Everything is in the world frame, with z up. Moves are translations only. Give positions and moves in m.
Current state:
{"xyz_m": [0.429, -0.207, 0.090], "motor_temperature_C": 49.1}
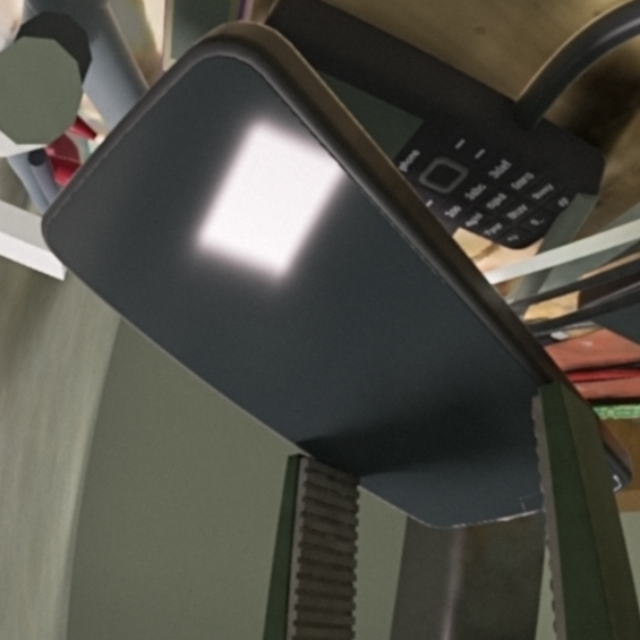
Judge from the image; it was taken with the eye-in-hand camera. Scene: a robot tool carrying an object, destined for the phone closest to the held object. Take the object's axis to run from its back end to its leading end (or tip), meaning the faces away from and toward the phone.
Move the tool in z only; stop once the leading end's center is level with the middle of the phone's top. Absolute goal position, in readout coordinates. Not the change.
[0.429, -0.207, 0.026]
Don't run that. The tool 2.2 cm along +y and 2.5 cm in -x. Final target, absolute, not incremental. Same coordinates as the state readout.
[0.404, -0.185, 0.090]
